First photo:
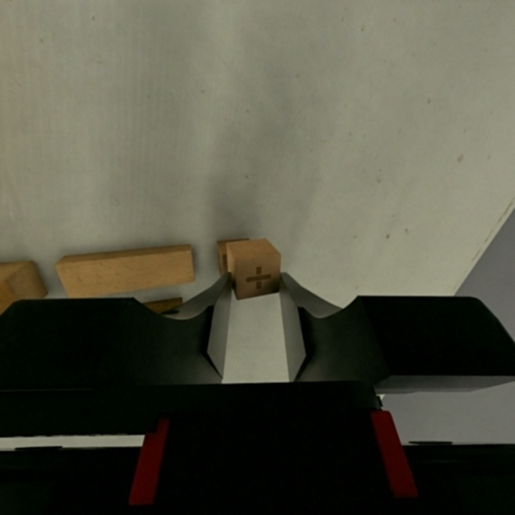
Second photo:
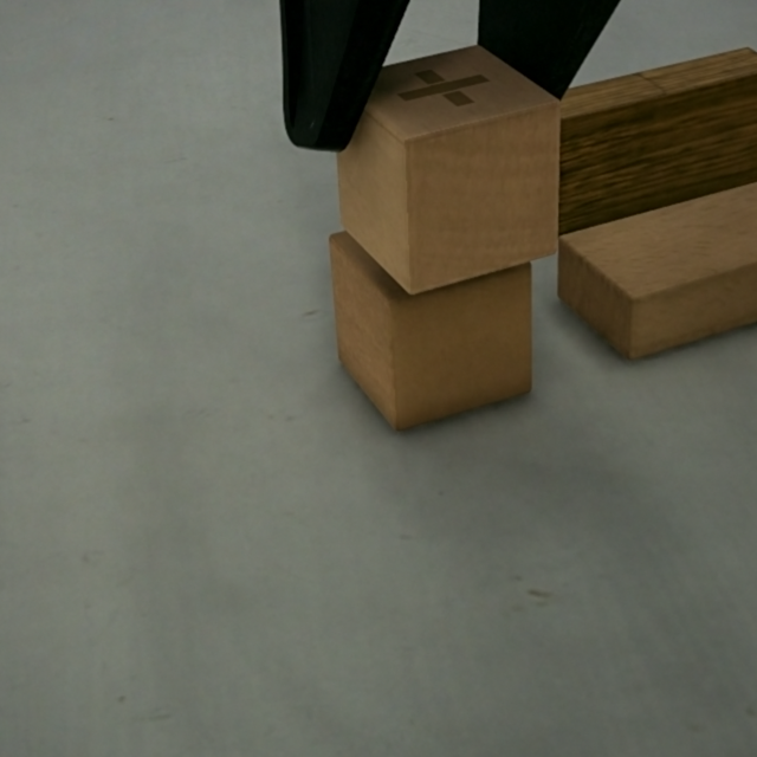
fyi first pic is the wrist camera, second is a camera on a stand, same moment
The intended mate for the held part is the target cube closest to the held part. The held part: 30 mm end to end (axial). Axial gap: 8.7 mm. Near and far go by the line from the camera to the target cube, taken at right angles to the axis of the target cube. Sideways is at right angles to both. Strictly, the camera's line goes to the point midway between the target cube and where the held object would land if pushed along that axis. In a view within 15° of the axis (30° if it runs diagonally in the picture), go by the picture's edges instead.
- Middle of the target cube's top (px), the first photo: (241, 269)
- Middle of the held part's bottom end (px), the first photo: (246, 258)
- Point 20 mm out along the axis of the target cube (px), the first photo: (247, 282)
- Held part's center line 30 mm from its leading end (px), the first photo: (258, 277)
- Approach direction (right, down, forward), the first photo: [-0.30, -0.42, 0.85]
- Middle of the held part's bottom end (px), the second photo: (446, 240)
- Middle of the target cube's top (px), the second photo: (427, 247)
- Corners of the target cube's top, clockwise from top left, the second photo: (325, 233), (463, 198), (534, 262), (388, 302)
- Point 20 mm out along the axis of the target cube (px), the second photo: (423, 153)
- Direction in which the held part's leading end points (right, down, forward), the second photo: [0.04, 0.83, 0.55]
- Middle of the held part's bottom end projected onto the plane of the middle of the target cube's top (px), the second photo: (448, 281)
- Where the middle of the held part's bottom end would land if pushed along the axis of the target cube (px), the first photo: (244, 253)

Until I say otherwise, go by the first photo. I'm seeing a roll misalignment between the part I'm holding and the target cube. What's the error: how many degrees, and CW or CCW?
2° CCW

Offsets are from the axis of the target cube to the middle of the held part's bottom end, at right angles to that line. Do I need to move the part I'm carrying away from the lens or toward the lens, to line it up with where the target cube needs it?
I need to move it away from the lens.

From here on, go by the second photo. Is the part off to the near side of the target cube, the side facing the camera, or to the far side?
near

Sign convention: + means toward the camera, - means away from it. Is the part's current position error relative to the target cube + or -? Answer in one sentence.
The error is +.
